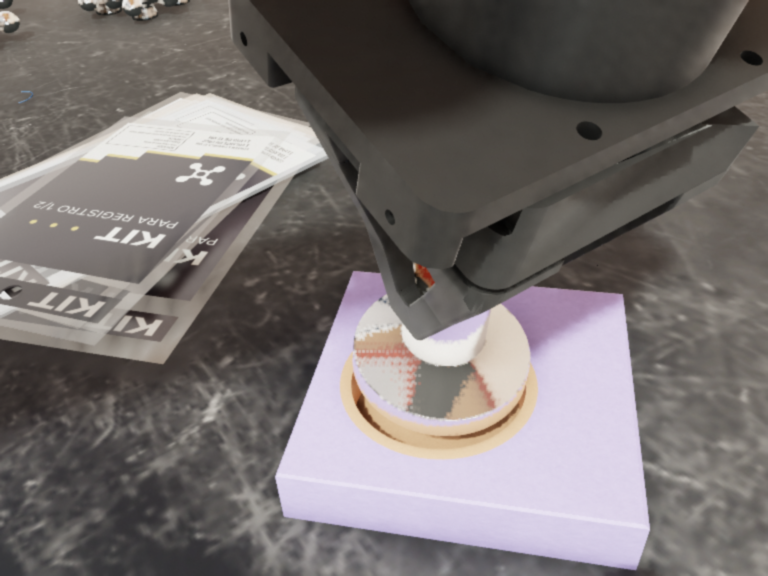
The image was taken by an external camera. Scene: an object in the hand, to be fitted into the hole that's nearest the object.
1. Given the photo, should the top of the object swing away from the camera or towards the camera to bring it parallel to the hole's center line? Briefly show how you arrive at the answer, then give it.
If it were straight, the object would be seen about 46° from end-on
It's seen about 38° from end-on
Its top leans 46 - 38 = 8° towards the camera, so its lower end points away from the camera
Answer: away
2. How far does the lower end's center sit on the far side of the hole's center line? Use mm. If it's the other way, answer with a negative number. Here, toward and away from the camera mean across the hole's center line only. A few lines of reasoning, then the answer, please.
Lower end at (439, 360), hole at (437, 379)
Gap along the axis ≈ 7.4 mm
Pushed straight in, it lands at (439, 376)
Its miss has a component of 3.2 px away from the camera
Scale that way ≈ 2.17 px/mm
Offset = 3.2 / 2.17 = 1.5 mm
Answer: 1.5
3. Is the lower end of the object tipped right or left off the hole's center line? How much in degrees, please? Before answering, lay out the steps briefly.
Lower end at (439, 360)
10 mm back along its center line: (442, 341)
If it were straight, that would be at (439, 337)
The difference has a component of 2.4 px right
At about 3.18 px/mm, that's 2.4 / 3.18 = 0.8 mm
Its top leans asin(0.8 / 10) = 5° that way, so its lower end points left
Answer: left, 5 degrees
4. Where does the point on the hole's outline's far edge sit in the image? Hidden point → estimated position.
(438, 322)
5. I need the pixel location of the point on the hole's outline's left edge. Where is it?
(351, 377)
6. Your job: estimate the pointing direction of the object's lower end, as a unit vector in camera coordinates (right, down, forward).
[-0.03, 0.69, 0.73]
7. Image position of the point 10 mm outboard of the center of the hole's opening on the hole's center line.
(438, 358)
